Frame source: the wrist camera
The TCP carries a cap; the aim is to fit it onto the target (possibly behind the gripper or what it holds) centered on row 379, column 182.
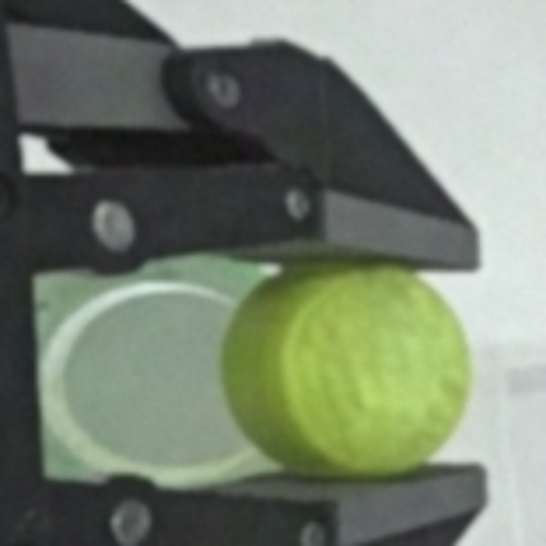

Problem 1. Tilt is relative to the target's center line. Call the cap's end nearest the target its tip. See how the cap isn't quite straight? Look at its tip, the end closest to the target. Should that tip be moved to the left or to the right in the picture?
Right
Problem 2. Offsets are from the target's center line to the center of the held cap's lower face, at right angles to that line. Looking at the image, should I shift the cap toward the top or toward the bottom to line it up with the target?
Shift it toward the bottom of the image.
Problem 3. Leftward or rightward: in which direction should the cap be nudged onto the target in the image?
Leftward
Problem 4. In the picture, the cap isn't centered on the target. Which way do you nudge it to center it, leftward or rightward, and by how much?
Leftward, 15.5 mm
